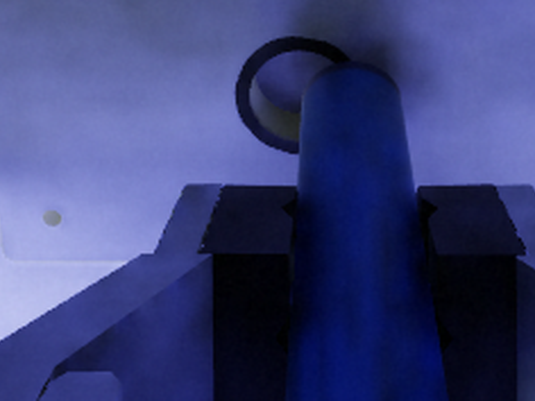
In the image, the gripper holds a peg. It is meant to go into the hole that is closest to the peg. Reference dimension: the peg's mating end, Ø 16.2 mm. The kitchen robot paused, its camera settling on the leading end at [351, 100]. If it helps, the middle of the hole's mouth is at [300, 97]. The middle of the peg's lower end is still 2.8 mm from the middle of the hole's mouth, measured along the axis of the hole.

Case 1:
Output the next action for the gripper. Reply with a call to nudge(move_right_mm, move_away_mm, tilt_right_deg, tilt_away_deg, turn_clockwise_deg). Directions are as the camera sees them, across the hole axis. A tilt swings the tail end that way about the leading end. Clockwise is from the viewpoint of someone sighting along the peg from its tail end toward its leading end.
nudge(-8.5, 1.2, 0, -7, 0)
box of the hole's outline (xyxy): [249, 51, 350, 141]
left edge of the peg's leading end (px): [301, 99]
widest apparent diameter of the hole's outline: 102 px
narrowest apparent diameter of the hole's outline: 90 px
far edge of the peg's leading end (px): [350, 139]
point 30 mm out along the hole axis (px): [290, 238]
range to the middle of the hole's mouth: 11.5 cm
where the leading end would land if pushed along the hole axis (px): [350, 90]
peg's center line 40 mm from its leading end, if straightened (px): [366, 329]
